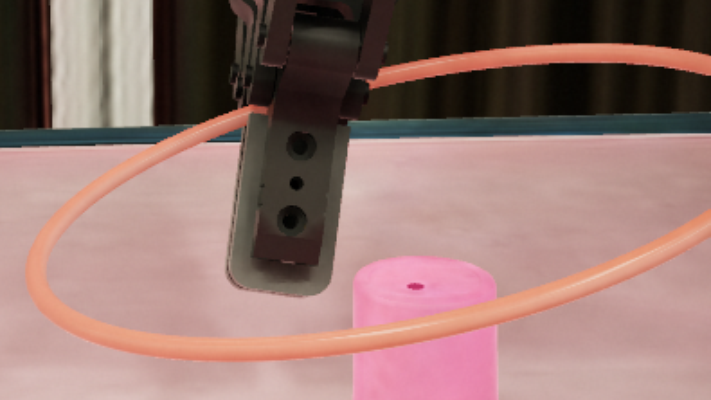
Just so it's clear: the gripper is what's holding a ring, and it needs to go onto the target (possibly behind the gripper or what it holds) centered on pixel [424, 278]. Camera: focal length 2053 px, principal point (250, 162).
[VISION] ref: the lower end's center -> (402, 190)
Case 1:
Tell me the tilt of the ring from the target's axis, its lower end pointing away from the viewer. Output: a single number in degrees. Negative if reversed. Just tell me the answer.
2.5
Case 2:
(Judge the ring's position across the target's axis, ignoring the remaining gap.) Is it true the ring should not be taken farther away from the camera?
No
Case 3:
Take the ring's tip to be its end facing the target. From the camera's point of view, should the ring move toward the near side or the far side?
Toward the far side.
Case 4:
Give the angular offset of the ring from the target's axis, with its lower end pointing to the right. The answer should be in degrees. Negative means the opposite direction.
13.2
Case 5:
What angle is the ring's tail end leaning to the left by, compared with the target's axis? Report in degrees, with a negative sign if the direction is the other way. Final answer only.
13.2
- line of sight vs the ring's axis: 70.5°
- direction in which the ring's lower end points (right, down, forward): [0.23, 0.93, 0.30]
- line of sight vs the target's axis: 69.9°
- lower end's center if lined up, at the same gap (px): (427, 176)
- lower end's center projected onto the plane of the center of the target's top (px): (399, 295)
